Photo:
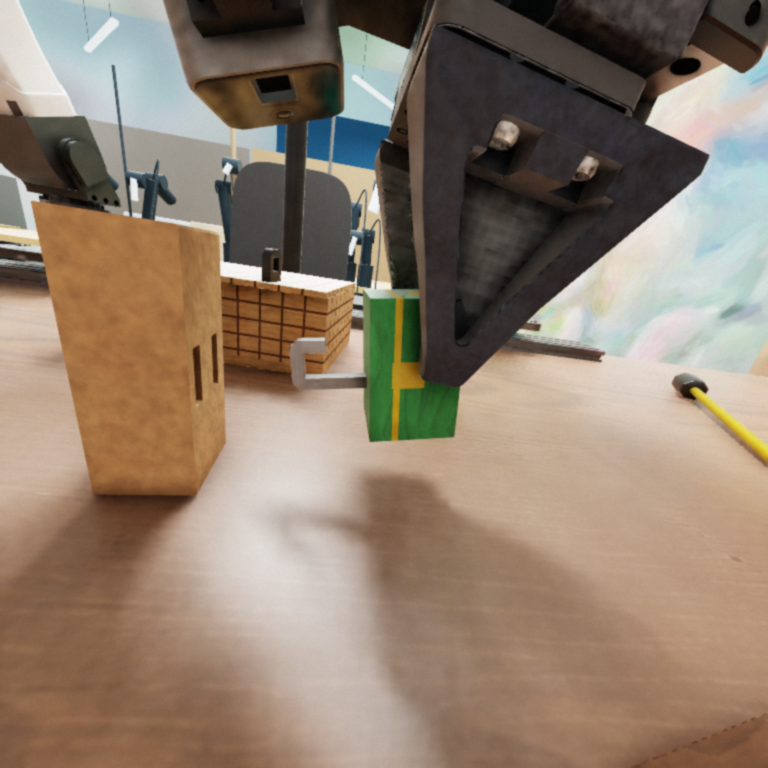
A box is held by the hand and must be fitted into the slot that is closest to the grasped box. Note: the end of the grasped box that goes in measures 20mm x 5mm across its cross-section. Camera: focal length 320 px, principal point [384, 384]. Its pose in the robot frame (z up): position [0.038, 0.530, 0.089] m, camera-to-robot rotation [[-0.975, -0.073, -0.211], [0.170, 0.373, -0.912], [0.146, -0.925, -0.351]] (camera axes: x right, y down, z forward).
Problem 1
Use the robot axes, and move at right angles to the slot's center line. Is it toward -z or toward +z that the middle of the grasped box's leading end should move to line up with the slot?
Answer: -z

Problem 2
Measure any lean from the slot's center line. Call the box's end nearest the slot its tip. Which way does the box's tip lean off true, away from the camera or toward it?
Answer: Away

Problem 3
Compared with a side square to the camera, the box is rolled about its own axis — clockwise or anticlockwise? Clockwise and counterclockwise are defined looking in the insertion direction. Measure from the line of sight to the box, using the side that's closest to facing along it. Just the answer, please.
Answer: anticlockwise

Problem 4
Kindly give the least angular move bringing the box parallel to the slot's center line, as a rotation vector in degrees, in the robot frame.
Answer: [0, -7, 1]

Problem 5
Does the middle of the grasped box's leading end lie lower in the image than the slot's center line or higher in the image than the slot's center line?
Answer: higher

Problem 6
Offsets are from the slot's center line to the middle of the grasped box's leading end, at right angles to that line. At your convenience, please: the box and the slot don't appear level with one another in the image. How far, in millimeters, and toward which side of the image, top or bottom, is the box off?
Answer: Toward the top, 1.0 mm

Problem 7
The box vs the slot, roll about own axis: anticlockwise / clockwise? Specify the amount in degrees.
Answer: 0.0°

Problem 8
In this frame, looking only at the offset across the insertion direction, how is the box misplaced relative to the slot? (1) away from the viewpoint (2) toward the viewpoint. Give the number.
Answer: 2

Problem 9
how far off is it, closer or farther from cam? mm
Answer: closer, 6.0 mm

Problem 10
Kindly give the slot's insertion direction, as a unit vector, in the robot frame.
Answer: [1.00, -0.02, 0.00]

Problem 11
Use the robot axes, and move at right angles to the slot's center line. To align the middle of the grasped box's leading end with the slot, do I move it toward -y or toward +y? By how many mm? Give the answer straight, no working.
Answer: -y, 5.3 mm

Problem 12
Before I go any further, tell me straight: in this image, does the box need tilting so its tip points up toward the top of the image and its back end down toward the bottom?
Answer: Yes

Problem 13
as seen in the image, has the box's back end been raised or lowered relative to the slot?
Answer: it's been raised.

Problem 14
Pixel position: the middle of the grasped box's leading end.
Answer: [291, 364]

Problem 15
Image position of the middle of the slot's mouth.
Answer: [215, 360]

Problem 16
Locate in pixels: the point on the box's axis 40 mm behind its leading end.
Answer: [393, 362]

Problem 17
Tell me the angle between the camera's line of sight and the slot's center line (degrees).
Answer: 73.2°

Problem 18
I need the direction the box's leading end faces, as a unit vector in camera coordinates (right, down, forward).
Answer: [-0.99, 0.03, -0.13]

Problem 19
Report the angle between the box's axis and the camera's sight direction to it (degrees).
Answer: 81.5°

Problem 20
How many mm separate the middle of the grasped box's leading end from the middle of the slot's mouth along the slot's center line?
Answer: 29.3 mm
